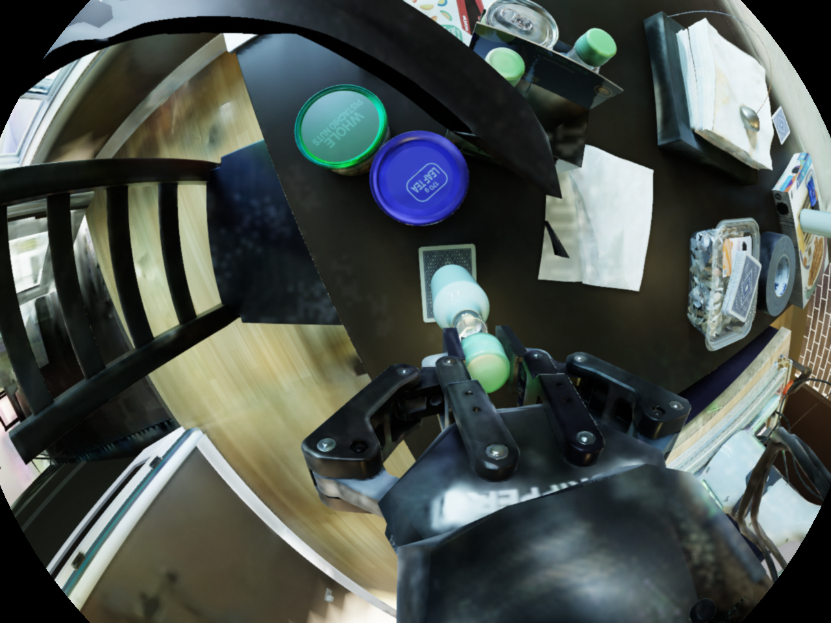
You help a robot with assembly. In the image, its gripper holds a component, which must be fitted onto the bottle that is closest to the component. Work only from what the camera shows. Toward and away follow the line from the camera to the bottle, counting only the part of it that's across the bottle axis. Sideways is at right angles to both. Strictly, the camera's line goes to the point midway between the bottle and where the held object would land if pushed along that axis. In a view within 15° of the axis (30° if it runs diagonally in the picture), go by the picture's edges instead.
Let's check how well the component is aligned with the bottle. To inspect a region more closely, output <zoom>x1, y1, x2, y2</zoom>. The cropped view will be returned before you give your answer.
<zoom>410, 280, 520, 390</zoom>
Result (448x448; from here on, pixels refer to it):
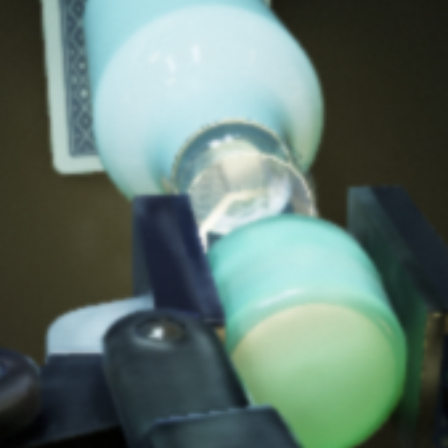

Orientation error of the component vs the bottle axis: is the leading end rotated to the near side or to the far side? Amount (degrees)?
near side, 1°

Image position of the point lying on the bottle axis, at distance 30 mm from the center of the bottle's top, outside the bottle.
(293, 332)

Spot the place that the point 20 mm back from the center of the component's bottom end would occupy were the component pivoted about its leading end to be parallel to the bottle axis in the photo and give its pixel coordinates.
(309, 376)

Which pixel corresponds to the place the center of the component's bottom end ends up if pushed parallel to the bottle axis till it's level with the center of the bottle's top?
(245, 212)

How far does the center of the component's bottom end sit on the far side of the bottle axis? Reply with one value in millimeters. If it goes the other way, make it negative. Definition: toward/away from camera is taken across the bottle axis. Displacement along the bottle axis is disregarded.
-6.2

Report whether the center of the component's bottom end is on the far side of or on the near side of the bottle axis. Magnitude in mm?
near side, 6.2 mm

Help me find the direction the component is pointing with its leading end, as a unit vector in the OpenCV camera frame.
[0.02, -0.32, 0.95]

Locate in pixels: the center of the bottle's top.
(259, 246)

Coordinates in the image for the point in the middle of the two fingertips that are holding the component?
(265, 259)

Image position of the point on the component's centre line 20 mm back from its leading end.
(309, 379)

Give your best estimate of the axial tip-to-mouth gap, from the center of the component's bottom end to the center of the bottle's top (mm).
32.5 mm

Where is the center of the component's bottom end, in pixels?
(281, 303)
